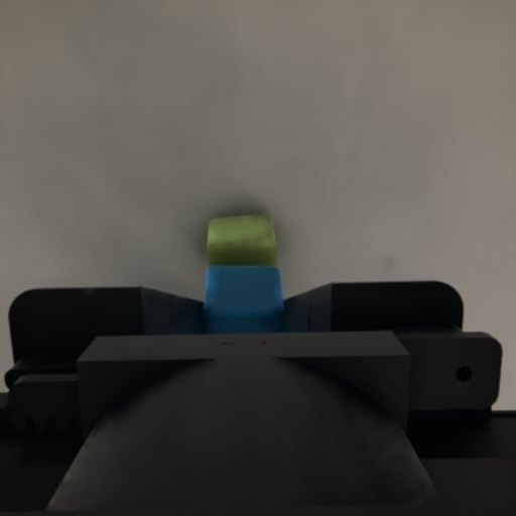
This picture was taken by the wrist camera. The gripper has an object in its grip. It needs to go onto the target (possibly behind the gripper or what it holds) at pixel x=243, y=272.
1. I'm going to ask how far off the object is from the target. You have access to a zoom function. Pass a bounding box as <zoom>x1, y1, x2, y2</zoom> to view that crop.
<zoom>180, 230, 310, 360</zoom>
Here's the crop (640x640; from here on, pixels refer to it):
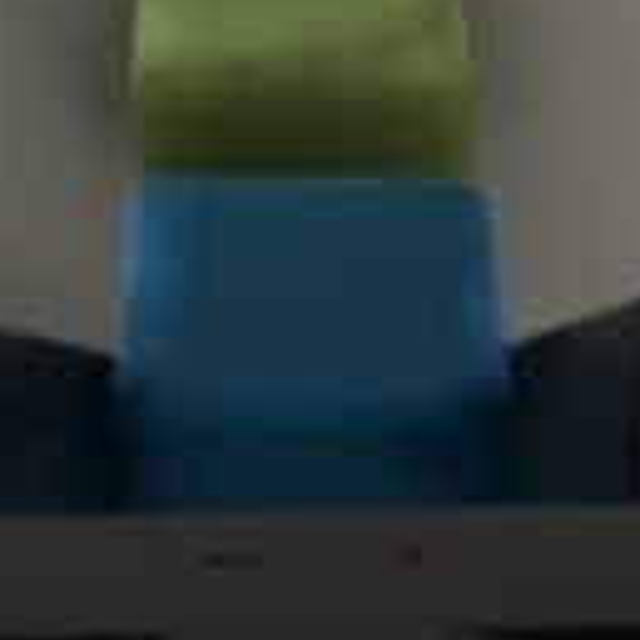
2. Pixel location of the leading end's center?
[310, 303]
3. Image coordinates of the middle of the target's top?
[313, 209]
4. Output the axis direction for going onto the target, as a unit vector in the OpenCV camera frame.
[-0.05, -0.49, 0.87]
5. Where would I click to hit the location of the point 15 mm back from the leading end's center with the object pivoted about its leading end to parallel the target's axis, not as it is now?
[315, 419]
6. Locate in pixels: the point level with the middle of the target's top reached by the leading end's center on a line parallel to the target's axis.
[307, 228]
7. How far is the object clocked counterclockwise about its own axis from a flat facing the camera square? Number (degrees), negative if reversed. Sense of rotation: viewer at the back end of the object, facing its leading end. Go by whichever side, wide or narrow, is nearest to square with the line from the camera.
-1
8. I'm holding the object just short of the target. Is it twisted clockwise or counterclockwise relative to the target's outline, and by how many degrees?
Clockwise, 6 degrees.
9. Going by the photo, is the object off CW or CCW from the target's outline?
It's off 6° CW.
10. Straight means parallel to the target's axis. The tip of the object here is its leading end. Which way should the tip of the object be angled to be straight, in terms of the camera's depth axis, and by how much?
Away from the camera, 5°
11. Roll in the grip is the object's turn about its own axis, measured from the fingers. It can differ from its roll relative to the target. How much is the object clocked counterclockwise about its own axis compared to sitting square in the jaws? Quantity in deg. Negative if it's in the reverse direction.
-2
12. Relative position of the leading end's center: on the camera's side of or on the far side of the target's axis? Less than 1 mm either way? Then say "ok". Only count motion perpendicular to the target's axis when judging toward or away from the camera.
Far side
